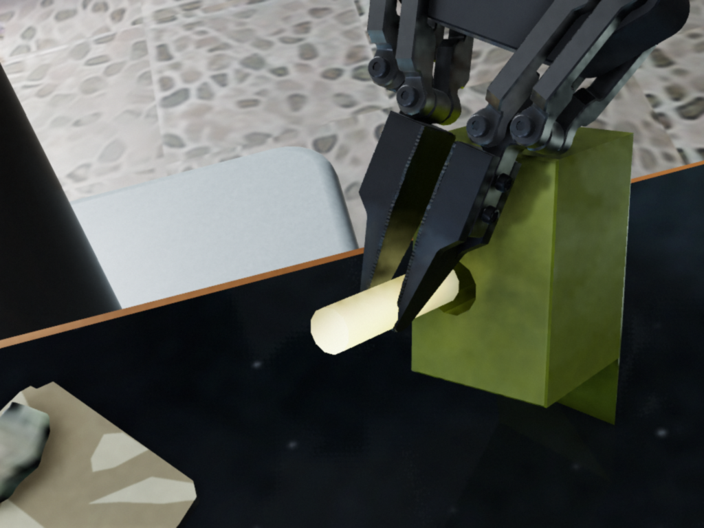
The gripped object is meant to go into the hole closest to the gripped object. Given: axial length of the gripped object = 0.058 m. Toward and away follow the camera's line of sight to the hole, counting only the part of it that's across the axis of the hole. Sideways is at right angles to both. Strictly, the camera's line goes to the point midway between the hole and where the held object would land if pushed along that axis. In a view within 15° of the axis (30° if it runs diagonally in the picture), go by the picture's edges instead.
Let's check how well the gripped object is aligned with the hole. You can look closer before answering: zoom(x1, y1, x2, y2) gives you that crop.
zoom(360, 220, 520, 380)
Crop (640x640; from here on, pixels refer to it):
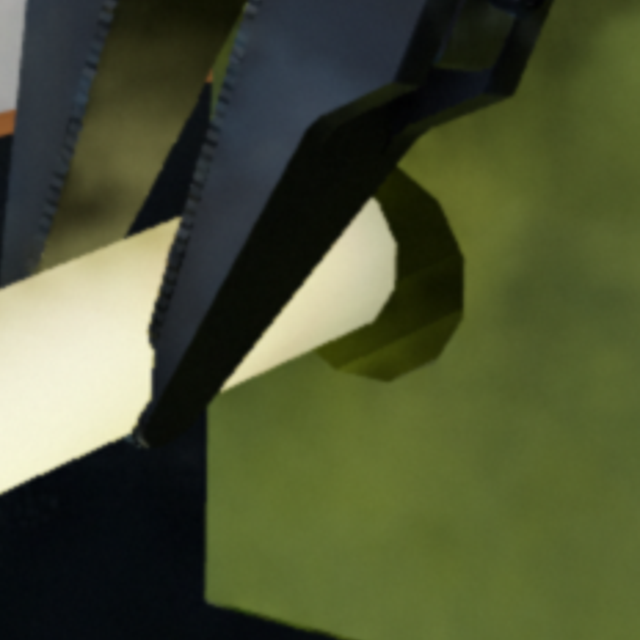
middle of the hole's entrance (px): (364, 267)
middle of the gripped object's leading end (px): (323, 250)
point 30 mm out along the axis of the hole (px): (153, 364)
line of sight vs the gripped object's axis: 36°
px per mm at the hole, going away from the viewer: 9.9
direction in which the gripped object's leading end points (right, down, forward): [0.60, -0.22, 0.77]
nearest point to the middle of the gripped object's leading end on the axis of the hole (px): (318, 288)
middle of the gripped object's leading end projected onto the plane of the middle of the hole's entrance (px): (368, 229)
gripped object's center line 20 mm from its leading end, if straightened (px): (181, 314)
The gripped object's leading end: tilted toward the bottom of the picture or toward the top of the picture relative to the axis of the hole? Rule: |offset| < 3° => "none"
none
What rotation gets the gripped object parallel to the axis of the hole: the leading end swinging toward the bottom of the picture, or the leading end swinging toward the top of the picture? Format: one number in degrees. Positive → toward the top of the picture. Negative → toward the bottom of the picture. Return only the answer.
+1
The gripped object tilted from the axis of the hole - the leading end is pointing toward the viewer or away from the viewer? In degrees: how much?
0°
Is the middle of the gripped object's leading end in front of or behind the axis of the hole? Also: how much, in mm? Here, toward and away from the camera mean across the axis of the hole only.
2.0 mm in front
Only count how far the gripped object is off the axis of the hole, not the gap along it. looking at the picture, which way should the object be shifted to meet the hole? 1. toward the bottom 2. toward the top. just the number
1
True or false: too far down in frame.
False
